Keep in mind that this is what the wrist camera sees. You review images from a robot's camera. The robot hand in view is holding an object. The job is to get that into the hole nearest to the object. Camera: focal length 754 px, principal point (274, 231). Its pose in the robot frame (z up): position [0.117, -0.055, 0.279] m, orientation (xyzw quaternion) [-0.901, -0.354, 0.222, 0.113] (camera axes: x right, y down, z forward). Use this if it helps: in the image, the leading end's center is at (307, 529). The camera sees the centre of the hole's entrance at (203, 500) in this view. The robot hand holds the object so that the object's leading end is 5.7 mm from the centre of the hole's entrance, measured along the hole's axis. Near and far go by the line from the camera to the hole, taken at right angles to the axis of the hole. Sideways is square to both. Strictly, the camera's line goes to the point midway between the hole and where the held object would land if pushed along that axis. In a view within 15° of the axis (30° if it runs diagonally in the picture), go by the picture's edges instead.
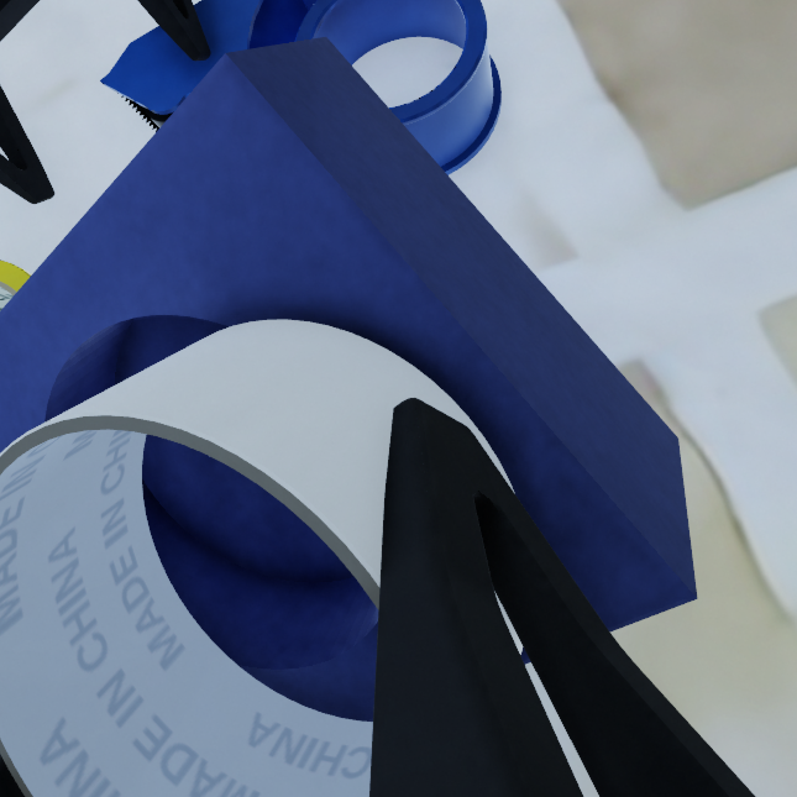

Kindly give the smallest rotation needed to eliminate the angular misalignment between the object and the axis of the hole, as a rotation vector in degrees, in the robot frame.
[4, 6, 2]
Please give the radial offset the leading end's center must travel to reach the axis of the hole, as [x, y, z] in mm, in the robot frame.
[-19.2, -16.8, -3.3]
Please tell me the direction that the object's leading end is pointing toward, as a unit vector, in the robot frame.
[-0.22, 0.48, -0.85]
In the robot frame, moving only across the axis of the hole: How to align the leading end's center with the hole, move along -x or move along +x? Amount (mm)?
-x, 19.2 mm
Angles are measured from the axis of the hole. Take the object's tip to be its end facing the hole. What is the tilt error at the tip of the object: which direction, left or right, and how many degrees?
Right, 6°
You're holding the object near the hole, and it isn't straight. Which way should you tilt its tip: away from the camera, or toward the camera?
toward
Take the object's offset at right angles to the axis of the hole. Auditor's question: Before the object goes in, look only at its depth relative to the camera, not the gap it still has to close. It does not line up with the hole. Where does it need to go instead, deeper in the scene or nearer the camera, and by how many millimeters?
Deeper in the scene, 16.9 mm
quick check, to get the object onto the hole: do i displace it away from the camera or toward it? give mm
away from the camera, 16.9 mm
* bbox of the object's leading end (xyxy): [133, 319, 531, 733]
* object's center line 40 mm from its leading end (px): (186, 675)
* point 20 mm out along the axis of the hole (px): (151, 564)
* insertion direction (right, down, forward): [0.40, -0.28, 0.87]
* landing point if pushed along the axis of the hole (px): (318, 511)
